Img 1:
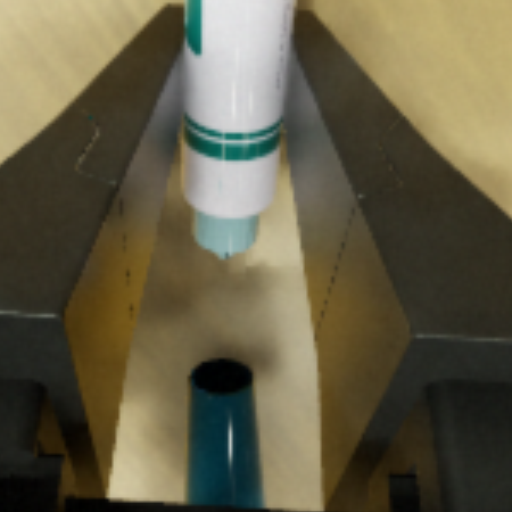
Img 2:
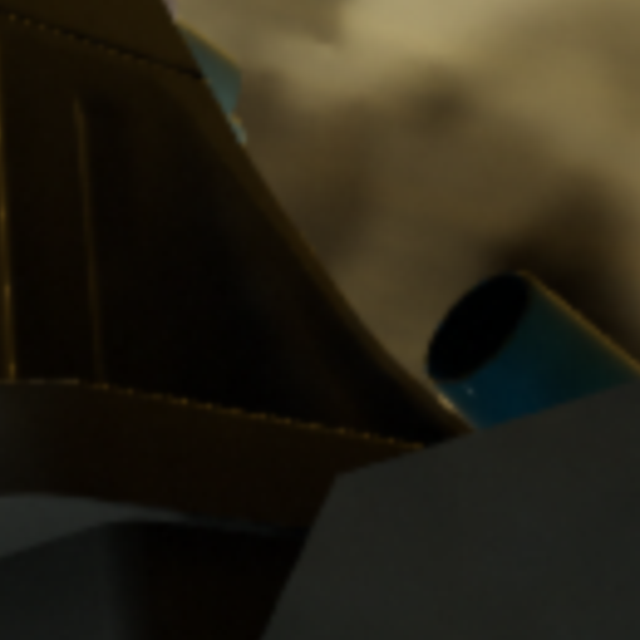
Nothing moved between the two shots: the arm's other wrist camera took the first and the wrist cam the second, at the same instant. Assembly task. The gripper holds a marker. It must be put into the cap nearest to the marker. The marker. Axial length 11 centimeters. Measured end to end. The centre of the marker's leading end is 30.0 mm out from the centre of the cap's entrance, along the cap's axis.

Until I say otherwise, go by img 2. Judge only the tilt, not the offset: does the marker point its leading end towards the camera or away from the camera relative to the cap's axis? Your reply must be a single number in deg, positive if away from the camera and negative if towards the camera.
14

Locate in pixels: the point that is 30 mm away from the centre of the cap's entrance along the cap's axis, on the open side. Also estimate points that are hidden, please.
(248, 108)

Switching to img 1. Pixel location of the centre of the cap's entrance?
(221, 376)

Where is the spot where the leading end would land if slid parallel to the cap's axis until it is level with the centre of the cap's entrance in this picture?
(228, 394)

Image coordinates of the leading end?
(224, 256)

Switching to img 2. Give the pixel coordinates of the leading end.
(239, 146)

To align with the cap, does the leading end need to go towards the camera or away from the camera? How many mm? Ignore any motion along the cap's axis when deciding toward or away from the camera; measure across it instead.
6 mm away

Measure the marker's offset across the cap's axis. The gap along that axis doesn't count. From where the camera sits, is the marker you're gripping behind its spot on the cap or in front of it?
In front

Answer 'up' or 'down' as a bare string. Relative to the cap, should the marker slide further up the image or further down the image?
up

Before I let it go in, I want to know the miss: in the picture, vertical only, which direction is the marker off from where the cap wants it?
Down

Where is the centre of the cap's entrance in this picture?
(477, 326)

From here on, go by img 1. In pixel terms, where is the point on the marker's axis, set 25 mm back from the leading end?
(230, 145)

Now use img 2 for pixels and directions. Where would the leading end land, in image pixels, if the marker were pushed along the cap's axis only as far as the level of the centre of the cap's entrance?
(476, 371)

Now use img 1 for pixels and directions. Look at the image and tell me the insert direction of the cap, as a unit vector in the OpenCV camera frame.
[0.04, 0.96, 0.28]

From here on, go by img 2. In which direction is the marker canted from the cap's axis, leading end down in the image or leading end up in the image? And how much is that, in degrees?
6° up
